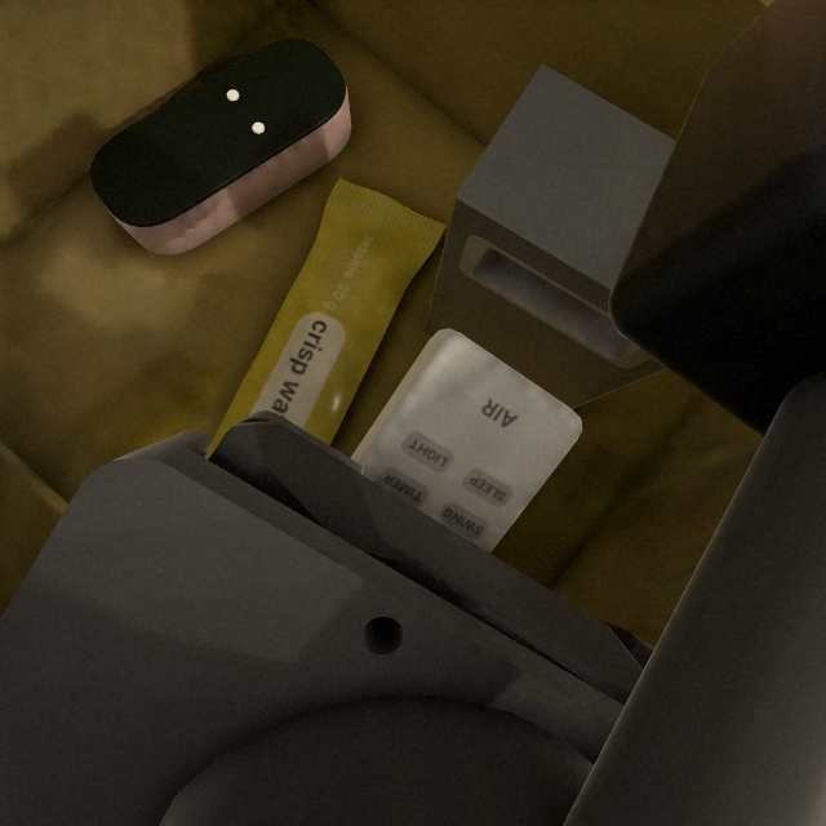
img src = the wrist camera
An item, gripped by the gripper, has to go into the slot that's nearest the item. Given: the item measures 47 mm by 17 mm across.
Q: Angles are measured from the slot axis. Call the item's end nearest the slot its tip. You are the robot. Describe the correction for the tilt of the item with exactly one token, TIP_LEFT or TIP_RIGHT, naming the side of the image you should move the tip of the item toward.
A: TIP_LEFT

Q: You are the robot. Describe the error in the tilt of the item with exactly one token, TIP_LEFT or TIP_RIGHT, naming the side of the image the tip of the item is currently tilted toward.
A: TIP_RIGHT

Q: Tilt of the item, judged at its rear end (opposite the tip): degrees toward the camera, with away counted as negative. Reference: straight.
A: -19°

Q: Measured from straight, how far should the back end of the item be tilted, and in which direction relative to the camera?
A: 19°, toward the camera
